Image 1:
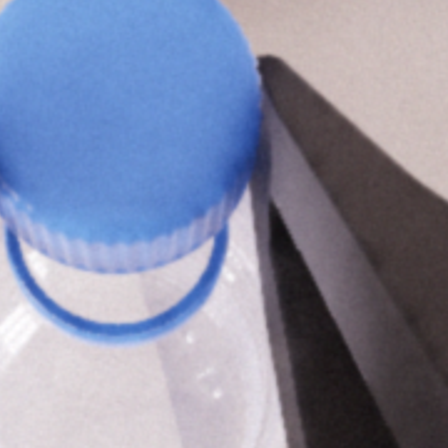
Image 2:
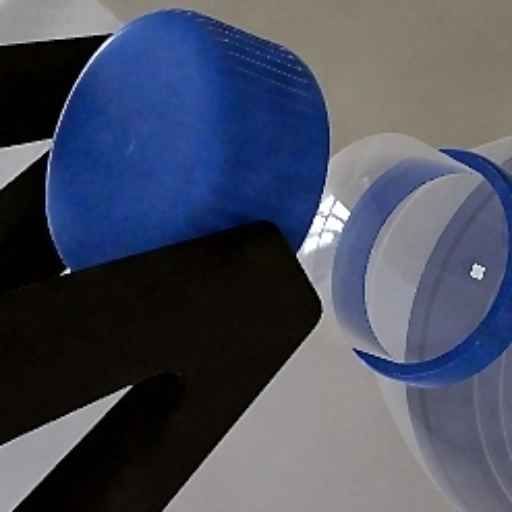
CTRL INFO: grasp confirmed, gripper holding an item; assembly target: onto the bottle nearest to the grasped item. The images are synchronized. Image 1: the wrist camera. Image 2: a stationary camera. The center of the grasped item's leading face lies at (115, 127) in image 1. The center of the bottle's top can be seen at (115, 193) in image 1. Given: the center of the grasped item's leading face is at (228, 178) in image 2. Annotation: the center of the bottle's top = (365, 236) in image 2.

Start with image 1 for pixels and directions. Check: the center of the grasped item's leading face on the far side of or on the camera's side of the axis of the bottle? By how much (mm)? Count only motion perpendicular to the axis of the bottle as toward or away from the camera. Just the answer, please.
0.1 mm to the camera's side
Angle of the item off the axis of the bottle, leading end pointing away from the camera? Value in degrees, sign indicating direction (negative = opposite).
+4
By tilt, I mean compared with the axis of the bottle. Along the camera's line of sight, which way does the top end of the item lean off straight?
Toward the camera
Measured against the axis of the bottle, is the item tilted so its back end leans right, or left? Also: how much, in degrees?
0 degrees
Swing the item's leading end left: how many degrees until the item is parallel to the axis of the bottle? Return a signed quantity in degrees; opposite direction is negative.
0
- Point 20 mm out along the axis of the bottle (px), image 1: (114, 135)
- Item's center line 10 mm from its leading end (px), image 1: (114, 97)
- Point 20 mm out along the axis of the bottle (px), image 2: (246, 184)
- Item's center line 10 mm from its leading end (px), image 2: (151, 152)
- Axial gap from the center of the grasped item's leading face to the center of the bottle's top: 22.6 mm
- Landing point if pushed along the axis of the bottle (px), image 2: (365, 238)
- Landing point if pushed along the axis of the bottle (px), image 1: (116, 194)
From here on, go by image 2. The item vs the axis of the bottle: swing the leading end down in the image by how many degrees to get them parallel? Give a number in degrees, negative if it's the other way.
+3
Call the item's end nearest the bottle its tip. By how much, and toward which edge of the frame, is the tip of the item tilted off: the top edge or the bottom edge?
3° toward the top edge
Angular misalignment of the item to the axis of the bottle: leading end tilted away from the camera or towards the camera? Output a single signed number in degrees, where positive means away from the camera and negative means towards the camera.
-2
